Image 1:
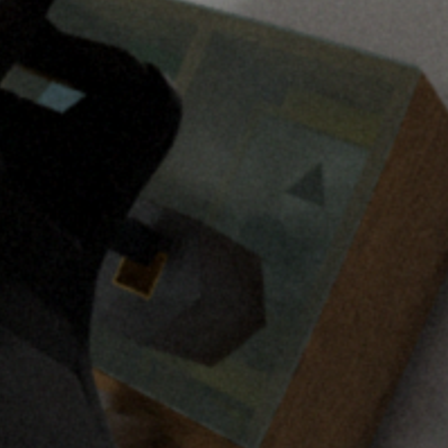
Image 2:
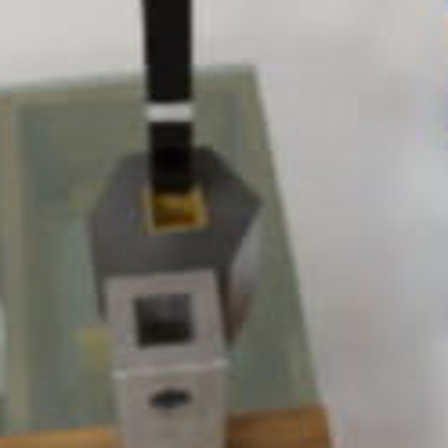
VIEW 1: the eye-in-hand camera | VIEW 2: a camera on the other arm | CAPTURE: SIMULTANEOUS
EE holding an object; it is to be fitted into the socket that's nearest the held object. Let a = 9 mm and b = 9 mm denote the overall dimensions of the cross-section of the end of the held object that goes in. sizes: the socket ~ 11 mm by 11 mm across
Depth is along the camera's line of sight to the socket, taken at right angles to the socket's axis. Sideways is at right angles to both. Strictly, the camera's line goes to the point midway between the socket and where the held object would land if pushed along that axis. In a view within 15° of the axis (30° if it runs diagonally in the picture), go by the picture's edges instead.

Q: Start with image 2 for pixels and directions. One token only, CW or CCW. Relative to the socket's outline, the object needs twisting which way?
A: CCW
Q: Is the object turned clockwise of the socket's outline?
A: Yes.
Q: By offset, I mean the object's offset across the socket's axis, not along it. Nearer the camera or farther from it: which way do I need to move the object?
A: Nearer the camera.
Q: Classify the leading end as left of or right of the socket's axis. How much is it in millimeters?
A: 0.4 mm left
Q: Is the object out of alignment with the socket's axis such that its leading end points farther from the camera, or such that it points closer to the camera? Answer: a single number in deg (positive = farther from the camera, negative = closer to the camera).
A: -1
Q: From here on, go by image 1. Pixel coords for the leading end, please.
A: (148, 246)
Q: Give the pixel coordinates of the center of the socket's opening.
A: (140, 269)
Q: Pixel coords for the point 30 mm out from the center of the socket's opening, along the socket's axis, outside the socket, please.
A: (76, 240)
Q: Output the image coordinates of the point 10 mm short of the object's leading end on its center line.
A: (129, 236)
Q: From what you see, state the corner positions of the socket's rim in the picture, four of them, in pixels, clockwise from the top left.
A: (131, 241), (166, 256), (148, 297), (114, 281)
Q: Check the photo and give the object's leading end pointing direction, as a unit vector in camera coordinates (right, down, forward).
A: [0.55, 0.26, 0.79]
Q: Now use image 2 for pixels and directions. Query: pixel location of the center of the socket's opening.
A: (175, 207)
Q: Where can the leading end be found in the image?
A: (172, 183)
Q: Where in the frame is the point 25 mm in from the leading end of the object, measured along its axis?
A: (170, 107)
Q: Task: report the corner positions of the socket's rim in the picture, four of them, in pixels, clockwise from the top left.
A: (147, 190), (196, 185), (203, 224), (152, 229)
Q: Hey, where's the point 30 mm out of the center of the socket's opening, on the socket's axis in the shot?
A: (172, 115)
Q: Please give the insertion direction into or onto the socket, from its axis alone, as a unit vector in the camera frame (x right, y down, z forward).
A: [0.05, 0.50, 0.87]
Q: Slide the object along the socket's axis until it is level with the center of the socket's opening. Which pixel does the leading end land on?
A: (172, 185)
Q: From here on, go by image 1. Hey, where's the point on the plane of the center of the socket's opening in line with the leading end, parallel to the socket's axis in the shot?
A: (150, 247)
